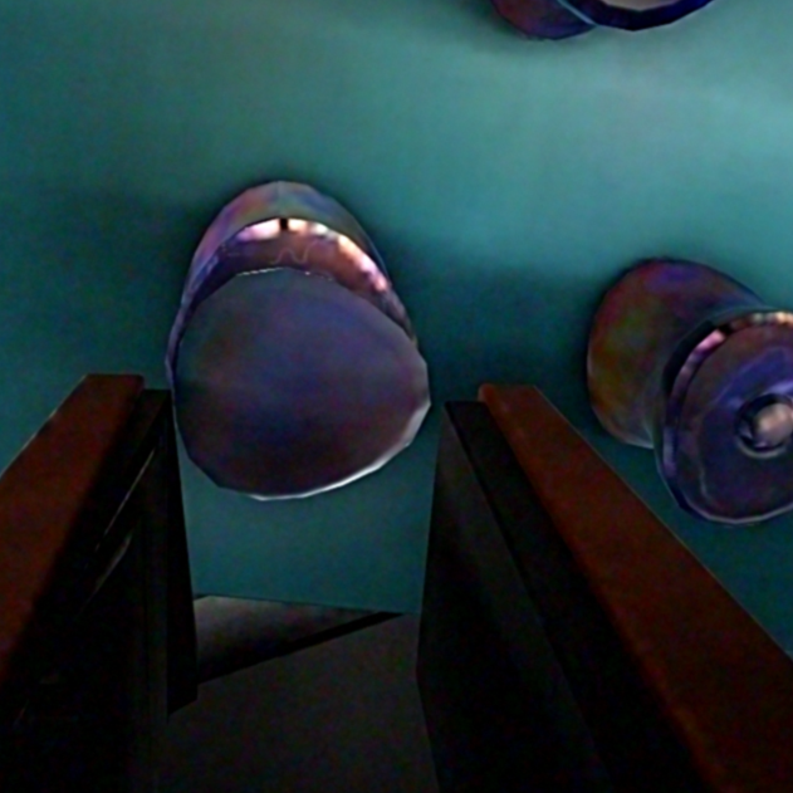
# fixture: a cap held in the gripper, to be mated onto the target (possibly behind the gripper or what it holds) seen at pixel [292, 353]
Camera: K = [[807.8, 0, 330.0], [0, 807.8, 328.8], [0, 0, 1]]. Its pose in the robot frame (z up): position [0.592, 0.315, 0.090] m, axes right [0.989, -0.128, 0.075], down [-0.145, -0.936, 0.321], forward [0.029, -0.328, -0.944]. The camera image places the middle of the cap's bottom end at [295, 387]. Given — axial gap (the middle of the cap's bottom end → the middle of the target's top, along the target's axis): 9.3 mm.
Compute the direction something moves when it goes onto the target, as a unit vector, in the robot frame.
[0.00, 0.00, -1.00]
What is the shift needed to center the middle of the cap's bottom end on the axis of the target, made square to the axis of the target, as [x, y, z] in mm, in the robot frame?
[-0.1, -0.7, 0.0]
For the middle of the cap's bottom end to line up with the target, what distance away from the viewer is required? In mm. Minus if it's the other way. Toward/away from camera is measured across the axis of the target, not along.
0.7
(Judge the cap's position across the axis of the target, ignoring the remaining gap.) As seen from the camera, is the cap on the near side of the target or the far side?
near
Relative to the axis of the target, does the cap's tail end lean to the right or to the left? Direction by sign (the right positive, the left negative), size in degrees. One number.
-1.7
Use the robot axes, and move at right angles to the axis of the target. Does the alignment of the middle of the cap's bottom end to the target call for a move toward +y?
no
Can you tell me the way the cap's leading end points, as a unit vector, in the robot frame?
[0.03, 0.08, -1.00]
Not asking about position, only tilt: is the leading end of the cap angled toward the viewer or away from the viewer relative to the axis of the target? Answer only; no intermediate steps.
toward
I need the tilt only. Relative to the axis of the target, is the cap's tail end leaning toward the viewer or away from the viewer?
away
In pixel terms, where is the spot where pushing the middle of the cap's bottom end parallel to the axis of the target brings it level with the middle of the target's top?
[292, 346]
